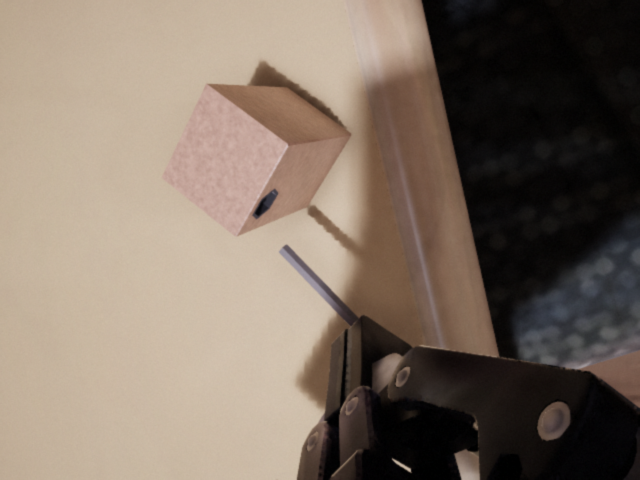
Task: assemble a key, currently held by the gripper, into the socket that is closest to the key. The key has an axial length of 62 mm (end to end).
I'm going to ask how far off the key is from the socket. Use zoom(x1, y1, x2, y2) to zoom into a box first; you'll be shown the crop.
zoom(180, 150, 370, 340)
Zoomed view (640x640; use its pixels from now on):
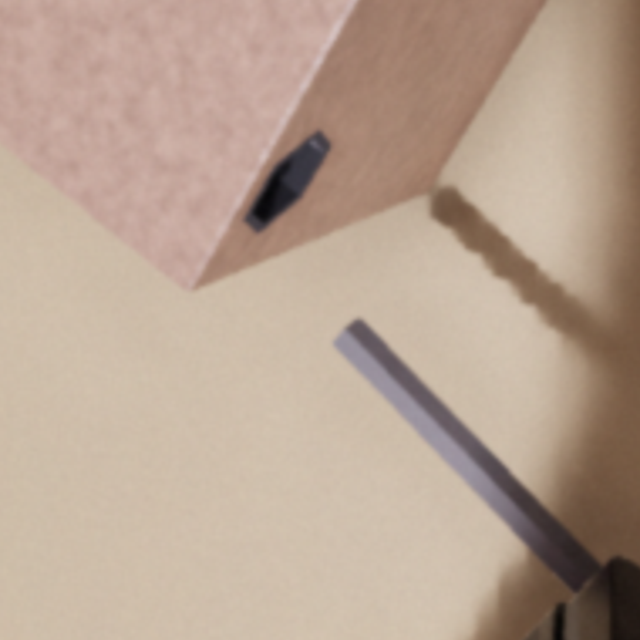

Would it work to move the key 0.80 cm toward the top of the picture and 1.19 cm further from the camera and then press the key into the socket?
Not yet. That move goes the wrong way. Swing the key's rear end 7.6° toward the top of the picture, pivoting on its leading end. Shift the key 0.80 cm toward the top of the picture and 1.19 cm nearer to the camera. Then guide it straight in.

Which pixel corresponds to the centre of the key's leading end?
(347, 332)

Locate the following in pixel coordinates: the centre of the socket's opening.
(288, 182)

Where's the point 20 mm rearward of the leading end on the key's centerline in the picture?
(485, 475)

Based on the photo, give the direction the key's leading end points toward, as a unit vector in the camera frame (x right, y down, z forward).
[-0.69, -0.70, 0.20]

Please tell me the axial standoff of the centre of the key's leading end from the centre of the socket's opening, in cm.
1.08 cm

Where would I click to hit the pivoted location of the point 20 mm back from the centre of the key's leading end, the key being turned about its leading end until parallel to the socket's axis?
(503, 454)

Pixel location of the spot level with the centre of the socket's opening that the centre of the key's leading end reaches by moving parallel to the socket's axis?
(265, 267)
